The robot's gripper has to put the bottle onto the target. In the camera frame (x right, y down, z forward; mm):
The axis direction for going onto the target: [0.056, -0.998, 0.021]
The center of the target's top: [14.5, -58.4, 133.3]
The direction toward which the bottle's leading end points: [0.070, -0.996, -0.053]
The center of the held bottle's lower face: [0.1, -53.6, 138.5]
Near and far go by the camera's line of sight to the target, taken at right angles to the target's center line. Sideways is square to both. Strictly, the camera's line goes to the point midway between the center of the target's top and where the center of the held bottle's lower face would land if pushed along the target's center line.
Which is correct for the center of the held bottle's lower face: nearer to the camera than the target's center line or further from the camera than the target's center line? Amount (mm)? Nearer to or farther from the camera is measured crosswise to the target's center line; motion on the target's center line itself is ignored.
further, 5.0 mm
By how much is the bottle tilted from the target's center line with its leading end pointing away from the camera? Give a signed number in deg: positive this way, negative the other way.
-4.3
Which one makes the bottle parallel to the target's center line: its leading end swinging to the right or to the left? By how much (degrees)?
left, 0.9°
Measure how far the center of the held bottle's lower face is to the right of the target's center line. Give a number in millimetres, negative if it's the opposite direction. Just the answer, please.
-14.3
